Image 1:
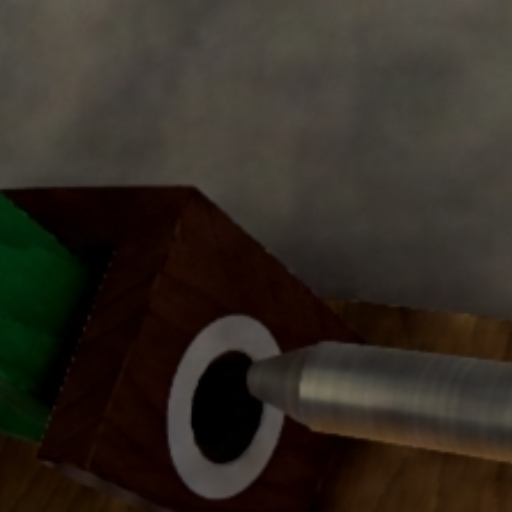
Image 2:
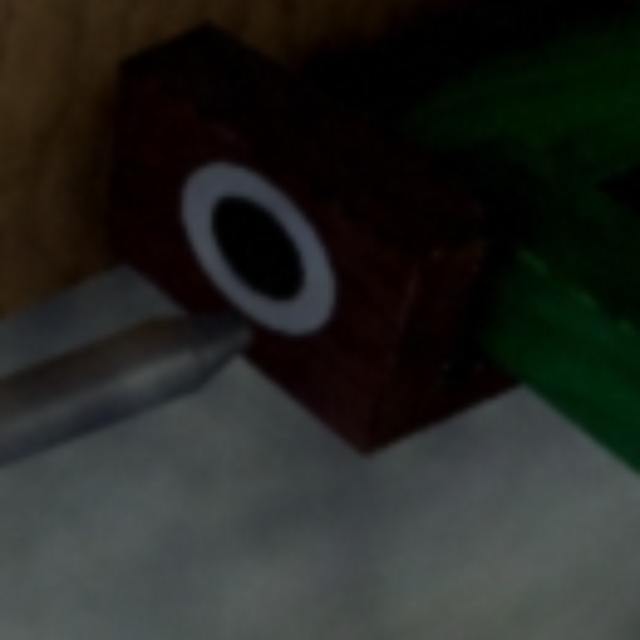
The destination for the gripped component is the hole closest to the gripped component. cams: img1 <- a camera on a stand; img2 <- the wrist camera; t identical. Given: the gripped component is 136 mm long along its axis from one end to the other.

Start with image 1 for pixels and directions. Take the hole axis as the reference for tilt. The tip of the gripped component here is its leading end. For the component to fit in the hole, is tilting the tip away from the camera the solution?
Yes
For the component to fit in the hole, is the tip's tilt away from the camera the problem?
No
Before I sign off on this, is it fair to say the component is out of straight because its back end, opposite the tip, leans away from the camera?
Yes
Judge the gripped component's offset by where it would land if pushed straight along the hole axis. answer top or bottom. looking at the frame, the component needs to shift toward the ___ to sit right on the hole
bottom
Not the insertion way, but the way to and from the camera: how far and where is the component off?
6.7 mm too close to the camera
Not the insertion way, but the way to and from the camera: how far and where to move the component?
6.7 mm farther from the camera
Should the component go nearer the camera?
No
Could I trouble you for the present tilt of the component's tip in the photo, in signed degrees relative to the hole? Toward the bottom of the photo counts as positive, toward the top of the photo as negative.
+2.1°
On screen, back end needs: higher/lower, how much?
Lower, 2.1°
